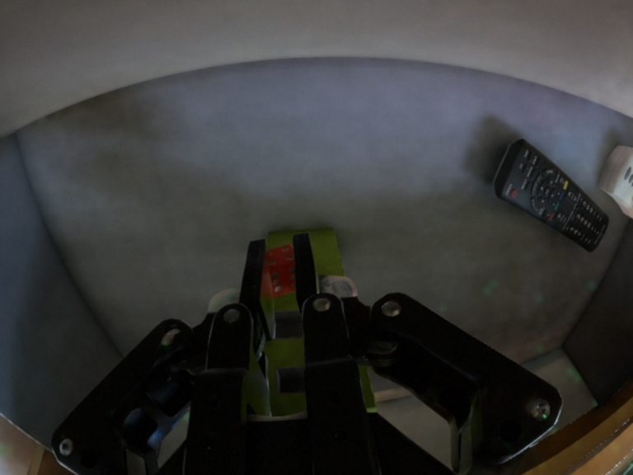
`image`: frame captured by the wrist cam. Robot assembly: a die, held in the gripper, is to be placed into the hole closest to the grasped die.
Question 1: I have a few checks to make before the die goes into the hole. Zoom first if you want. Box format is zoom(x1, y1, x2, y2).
zoom(210, 230, 340, 360)
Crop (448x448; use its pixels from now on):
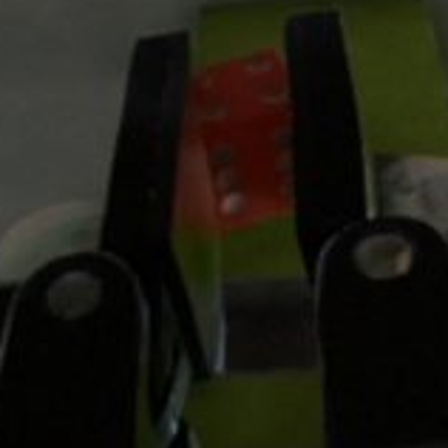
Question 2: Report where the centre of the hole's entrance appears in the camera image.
(275, 323)
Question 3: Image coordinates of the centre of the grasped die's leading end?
(253, 184)
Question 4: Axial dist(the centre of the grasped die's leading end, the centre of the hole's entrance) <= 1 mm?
no
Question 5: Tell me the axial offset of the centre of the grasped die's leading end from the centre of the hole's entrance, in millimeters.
26.8
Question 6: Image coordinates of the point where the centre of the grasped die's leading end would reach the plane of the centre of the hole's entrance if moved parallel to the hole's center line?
(273, 324)
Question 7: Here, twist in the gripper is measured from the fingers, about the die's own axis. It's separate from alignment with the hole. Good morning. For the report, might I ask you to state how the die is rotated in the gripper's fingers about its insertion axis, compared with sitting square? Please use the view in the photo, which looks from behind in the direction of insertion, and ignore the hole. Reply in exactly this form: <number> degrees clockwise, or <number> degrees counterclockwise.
15.0 degrees counterclockwise
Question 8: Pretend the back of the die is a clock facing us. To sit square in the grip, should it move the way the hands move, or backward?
It should move the way the hands move, 15.0°.
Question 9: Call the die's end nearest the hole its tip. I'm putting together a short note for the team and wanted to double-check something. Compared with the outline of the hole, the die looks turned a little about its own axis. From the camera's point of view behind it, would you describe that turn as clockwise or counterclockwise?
Counterclockwise
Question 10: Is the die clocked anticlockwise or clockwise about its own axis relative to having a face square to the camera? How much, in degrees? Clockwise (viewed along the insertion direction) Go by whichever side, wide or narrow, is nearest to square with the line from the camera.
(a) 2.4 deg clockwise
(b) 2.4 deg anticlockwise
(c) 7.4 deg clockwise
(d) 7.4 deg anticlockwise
d
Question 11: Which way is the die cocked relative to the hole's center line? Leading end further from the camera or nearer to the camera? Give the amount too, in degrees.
2.6 deg nearer
